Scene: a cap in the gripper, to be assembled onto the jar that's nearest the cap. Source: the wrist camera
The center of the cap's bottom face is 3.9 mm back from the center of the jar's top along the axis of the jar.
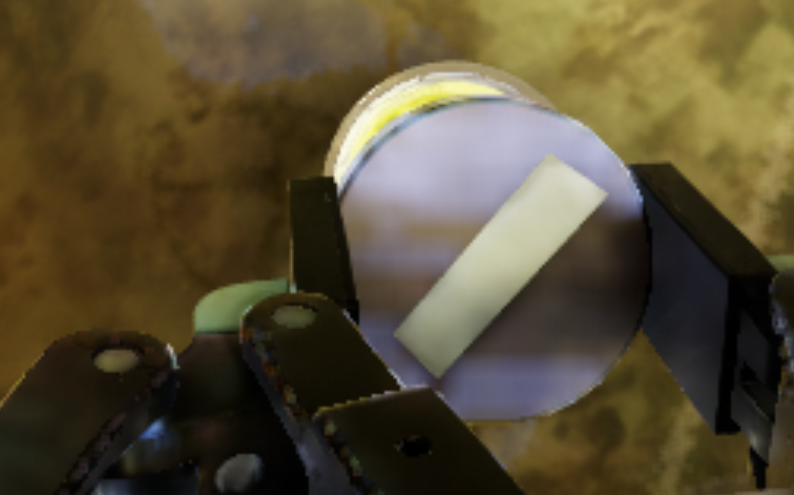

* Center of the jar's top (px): (459, 194)
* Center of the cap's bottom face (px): (479, 248)
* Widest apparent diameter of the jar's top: 264 px
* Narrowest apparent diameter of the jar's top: 257 px
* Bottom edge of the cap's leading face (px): (479, 405)
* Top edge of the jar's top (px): (458, 63)
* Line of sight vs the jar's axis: 5.1°
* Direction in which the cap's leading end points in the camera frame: [-0.01, 0.01, 1.00]
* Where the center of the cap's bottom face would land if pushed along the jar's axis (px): (476, 246)
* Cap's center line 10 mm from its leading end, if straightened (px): (486, 254)
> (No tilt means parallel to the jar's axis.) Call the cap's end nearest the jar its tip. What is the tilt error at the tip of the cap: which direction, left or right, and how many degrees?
Left, 3.3°
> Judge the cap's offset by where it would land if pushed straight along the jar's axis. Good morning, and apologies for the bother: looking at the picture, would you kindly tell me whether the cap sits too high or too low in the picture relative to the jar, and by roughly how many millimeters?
Too low, by 8 mm
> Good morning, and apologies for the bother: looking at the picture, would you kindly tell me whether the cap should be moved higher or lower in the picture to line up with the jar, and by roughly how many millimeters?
Higher, by 8 mm
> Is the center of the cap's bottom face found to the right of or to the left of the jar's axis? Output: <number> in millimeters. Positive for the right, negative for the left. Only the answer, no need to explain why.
3
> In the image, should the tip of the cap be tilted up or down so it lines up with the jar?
down
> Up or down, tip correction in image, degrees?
Down 3.1°
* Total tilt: 4.5°
